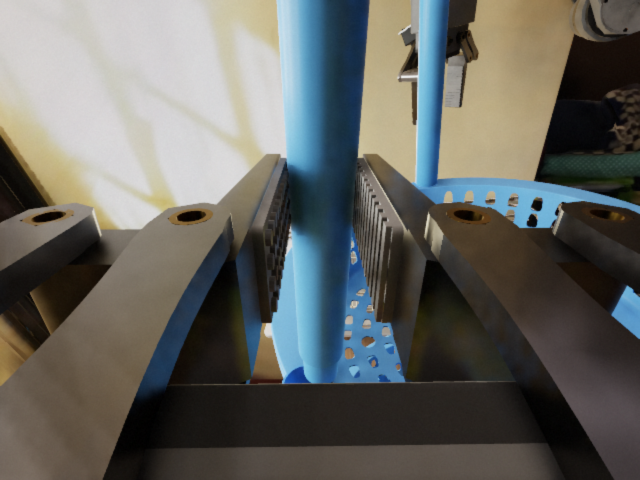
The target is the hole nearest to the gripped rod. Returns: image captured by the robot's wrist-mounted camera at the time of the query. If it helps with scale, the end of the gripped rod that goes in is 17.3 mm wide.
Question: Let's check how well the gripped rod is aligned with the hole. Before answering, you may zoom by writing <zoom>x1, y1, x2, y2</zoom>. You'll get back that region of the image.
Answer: <zoom>260, 260, 430, 430</zoom>
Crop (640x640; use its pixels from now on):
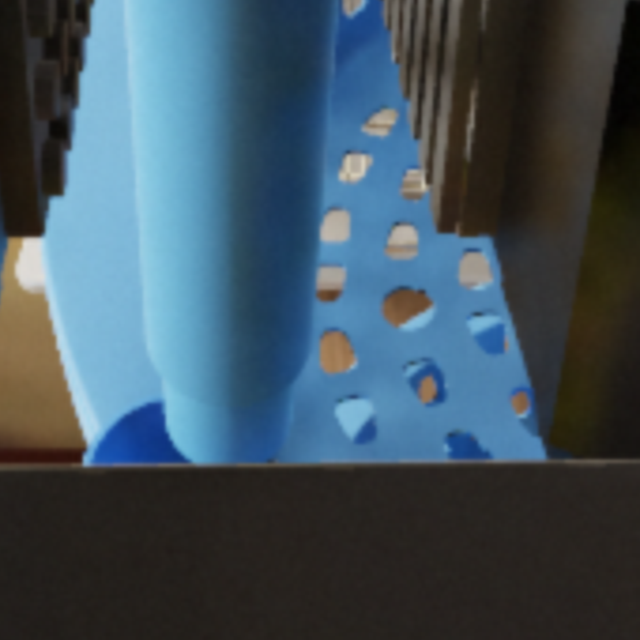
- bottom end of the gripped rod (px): (228,415)
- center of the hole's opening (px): (162,465)
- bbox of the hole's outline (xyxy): [91, 401, 234, 535]
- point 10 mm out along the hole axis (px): (149,420)
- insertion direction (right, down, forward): [0.14, 0.82, 0.55]
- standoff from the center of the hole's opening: 3.3 mm
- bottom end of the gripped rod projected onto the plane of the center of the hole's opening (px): (232,429)

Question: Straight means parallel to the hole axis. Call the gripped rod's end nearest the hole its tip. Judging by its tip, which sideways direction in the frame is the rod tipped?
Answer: Left

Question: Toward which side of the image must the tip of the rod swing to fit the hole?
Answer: Right

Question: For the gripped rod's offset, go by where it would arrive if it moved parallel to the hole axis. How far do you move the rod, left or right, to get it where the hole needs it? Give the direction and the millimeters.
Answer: 10.3 mm left

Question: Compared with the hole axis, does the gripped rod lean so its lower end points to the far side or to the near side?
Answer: far side

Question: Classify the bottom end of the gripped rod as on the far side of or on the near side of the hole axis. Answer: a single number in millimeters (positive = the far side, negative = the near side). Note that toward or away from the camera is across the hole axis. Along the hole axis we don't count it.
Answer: +1.9

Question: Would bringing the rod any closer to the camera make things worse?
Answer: No
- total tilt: 8°
